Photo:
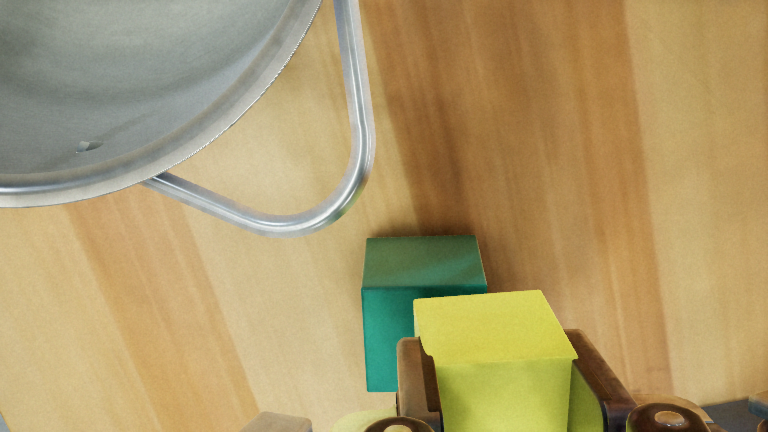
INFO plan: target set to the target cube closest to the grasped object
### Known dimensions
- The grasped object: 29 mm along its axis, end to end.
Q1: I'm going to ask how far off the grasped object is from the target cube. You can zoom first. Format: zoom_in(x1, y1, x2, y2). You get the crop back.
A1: zoom_in(260, 12, 680, 432)
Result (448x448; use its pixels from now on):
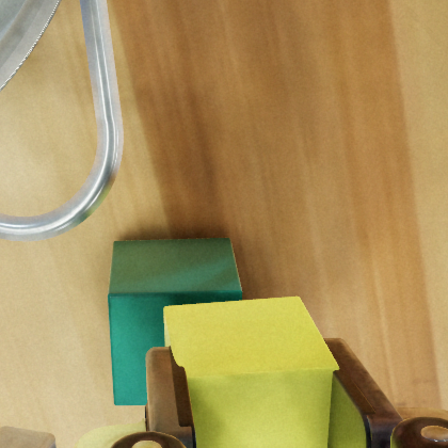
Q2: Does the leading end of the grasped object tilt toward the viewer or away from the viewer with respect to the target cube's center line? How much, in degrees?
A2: 1° away
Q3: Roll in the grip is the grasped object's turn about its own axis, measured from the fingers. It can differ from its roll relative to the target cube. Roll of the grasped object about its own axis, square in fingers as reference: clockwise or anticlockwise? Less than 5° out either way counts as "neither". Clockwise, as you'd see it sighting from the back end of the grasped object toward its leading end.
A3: neither
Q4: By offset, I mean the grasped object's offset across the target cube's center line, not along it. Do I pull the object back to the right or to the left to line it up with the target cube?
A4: left
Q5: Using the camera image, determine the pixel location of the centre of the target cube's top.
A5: (176, 351)
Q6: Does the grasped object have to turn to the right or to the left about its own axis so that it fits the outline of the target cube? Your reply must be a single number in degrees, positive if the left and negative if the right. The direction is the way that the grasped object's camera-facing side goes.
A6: -1
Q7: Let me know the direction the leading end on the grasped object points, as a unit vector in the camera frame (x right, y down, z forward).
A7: [-0.06, -0.35, 0.93]
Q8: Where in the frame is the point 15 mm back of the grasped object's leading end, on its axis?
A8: (245, 398)
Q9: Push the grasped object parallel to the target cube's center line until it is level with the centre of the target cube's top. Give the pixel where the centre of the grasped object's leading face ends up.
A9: (230, 347)
